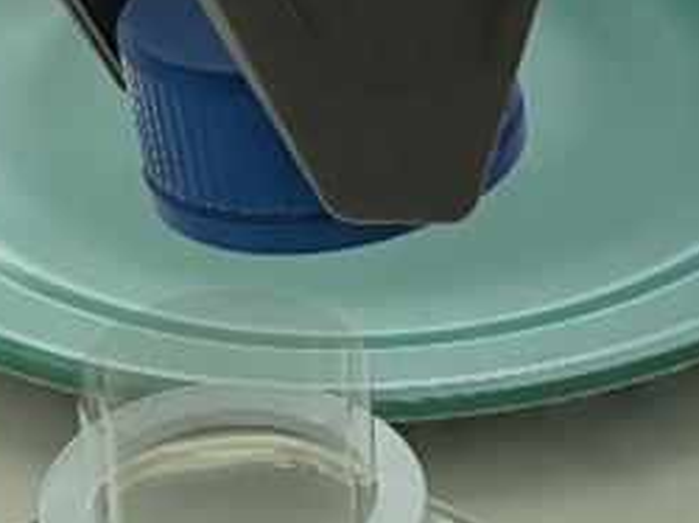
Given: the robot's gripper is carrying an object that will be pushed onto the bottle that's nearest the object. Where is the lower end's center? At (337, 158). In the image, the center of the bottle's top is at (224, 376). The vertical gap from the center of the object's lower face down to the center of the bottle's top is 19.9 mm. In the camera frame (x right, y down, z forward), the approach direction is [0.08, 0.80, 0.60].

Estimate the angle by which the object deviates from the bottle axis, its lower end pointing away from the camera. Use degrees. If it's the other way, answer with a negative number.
-7
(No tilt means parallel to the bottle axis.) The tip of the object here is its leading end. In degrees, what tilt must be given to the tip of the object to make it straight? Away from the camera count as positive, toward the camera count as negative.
+7°
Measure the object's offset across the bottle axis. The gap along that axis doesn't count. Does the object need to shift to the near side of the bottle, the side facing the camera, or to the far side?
near
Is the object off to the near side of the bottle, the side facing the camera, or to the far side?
far
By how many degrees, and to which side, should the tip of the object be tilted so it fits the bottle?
7° to the left
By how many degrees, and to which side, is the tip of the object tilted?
7° to the right
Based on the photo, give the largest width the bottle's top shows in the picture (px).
295
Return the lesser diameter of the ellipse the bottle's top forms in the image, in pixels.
177
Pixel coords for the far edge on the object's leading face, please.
(332, 71)
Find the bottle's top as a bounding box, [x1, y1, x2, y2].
[77, 289, 372, 469]
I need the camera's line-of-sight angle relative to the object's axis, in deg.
62
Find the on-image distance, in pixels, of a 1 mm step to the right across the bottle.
12.4
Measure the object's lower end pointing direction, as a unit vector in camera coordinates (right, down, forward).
[0.21, 0.85, 0.49]
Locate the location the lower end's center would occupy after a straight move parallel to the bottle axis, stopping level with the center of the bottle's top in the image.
(346, 362)
